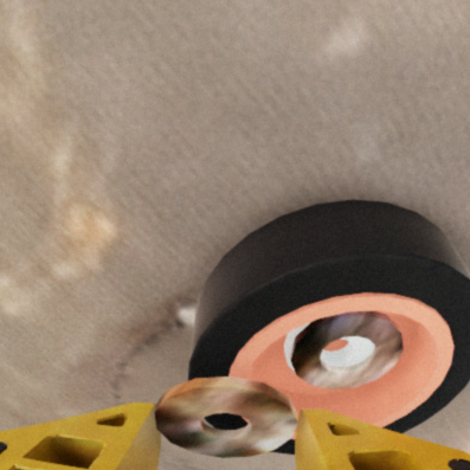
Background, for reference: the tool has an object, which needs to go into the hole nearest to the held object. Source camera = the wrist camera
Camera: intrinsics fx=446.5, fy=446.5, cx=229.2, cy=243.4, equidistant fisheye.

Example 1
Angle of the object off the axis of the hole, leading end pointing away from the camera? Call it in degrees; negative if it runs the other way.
-1.1
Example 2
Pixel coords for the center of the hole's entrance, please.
(342, 382)
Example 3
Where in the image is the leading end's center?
(226, 417)
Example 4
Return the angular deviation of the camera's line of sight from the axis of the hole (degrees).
53.7°
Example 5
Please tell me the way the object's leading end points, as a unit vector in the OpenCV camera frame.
[0.03, -0.58, 0.81]
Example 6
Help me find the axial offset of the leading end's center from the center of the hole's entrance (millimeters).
7.8 mm
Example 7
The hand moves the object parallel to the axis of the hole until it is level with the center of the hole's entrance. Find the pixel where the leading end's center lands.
(227, 388)
